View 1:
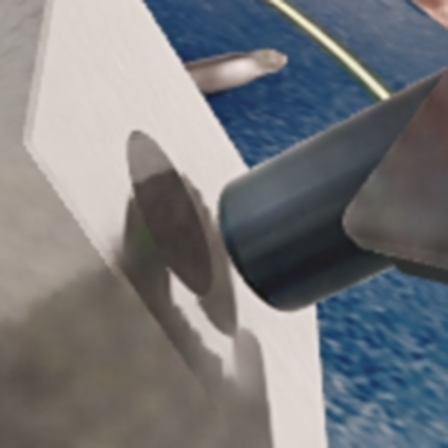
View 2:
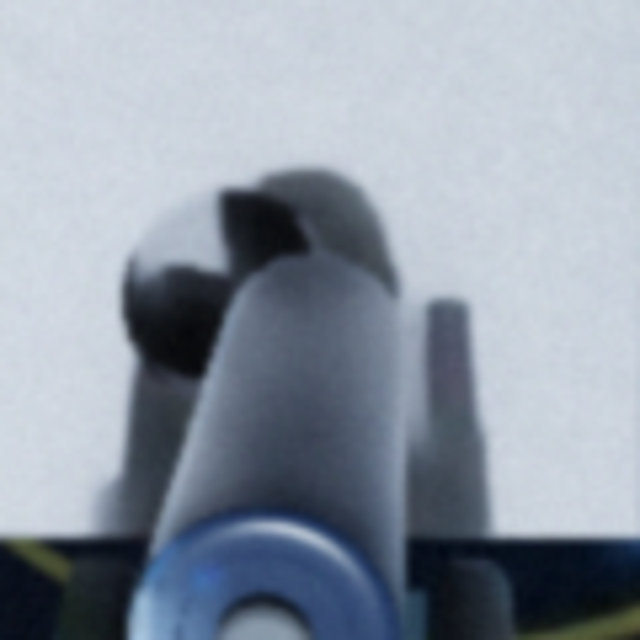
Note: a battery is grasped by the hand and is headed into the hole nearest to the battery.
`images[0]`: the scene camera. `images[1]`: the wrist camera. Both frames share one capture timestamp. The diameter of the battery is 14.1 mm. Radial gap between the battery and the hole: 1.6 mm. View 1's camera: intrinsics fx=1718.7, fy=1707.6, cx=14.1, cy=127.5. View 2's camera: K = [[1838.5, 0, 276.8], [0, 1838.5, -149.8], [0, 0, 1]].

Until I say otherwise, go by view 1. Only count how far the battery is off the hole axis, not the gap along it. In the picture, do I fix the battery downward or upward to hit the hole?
Fix it upward in the picture.
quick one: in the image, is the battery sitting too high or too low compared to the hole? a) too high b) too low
b
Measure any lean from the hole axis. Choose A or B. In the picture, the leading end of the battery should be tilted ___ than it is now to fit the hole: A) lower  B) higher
B
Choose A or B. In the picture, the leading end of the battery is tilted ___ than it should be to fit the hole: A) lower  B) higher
A
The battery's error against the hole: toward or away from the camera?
Away
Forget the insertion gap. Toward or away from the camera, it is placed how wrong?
Too far away from the camera
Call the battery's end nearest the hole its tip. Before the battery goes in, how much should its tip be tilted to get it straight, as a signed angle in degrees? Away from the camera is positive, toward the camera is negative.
-14°
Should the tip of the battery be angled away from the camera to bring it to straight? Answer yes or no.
no
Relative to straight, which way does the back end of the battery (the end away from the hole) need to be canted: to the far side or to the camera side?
Far side
